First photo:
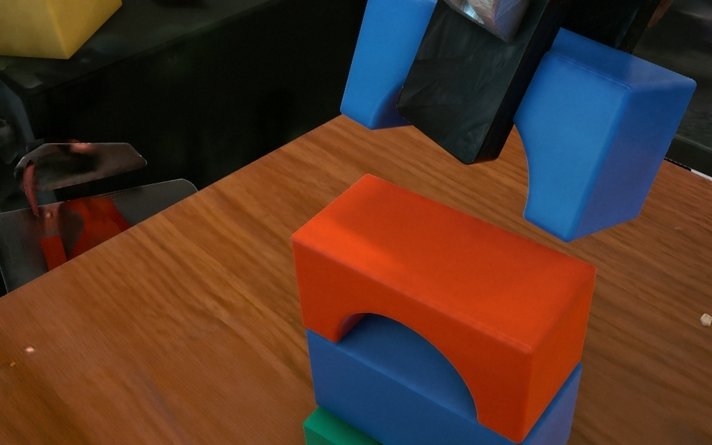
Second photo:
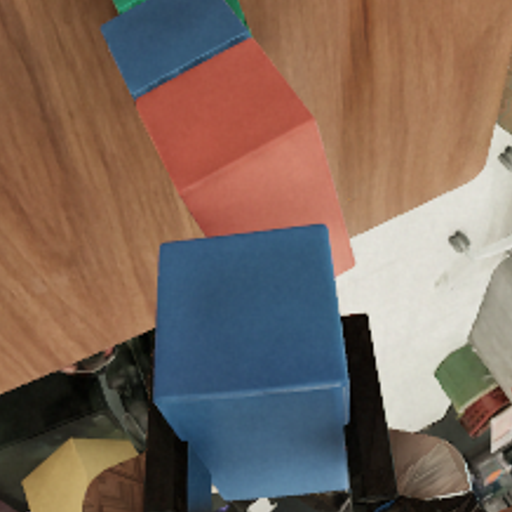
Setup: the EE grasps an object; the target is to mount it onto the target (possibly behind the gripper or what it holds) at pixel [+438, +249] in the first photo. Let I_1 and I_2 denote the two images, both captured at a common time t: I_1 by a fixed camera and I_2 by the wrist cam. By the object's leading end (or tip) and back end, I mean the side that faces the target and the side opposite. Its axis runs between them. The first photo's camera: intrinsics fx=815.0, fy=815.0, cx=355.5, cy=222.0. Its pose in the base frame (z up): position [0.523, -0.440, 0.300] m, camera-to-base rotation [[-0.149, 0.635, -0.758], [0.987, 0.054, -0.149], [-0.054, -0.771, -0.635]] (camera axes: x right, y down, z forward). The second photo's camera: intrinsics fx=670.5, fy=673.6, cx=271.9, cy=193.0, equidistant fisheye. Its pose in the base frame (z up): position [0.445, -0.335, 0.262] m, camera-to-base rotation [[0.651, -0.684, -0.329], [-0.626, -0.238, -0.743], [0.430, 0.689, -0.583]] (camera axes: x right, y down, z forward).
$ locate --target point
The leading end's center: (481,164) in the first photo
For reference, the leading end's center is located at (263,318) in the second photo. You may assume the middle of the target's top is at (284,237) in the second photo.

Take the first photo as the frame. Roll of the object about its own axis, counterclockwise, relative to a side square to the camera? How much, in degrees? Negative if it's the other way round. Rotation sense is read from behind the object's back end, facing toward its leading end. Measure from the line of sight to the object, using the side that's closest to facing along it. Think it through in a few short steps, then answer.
Across its leading end, its midline runs from (380,108) to (604,232)
Square to the camera, that would run from (346,120) to (622,210)
So it's rolled about 30° clockwise
Final answer: -30
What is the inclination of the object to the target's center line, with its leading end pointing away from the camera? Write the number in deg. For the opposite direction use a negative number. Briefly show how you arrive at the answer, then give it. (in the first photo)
If it were straight, the object would be seen about 55° from end-on
It's seen about 71° from end-on
Its back end leans 71 - 55 = 16° away from the camera, so its leading end points toward the camera
Final answer: -16
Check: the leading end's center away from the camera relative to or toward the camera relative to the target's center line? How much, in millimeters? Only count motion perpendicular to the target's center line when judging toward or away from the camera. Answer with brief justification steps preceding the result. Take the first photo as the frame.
The first photo: leading end at (481,164), target at (438,249)
The second photo: leading end at (263,318), target at (284,237)
Let g be the gap along the axis, d the offset away from the first photo's camera, and s the offset to the right in the first photo
s ≈ 8.5 mm
In the first photo it looks 17.9 mm out along the axis: 0.75 g + 0.66 d - 0.02 s = 17.9
In the second photo it looks -12.1 mm across the axis (right is positive): -0.89 d - 0.45 s = -12.1
Solving: g = 15.9 mm, d = 9.3 mm
Final answer: Away, 9.3 mm
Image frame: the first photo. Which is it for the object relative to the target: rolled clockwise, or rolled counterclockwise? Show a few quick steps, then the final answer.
Across its leading end, its midline runs from (380,108) to (604,232)
Matched to the target, that would run from (368,110) to (614,227)
So it's rolled about 8° clockwise
Final answer: Clockwise
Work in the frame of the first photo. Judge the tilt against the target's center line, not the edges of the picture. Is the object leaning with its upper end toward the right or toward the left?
Its upper end is leaning toward the right.
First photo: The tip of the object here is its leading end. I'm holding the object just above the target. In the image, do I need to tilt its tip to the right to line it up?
Yes
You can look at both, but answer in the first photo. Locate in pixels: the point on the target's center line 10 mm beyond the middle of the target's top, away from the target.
(438,213)
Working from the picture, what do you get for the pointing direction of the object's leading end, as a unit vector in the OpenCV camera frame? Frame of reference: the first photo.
[-0.24, 0.87, 0.43]
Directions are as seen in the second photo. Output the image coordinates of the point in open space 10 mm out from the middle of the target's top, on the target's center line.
(305,272)
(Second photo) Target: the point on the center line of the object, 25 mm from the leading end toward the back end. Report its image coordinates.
(271,434)
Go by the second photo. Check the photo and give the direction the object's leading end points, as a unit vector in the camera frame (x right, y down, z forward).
[-0.07, -0.76, 0.65]
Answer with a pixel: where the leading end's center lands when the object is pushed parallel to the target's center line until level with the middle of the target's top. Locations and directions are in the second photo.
(231,259)
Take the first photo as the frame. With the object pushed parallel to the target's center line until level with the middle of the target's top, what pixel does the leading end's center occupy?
(478,223)
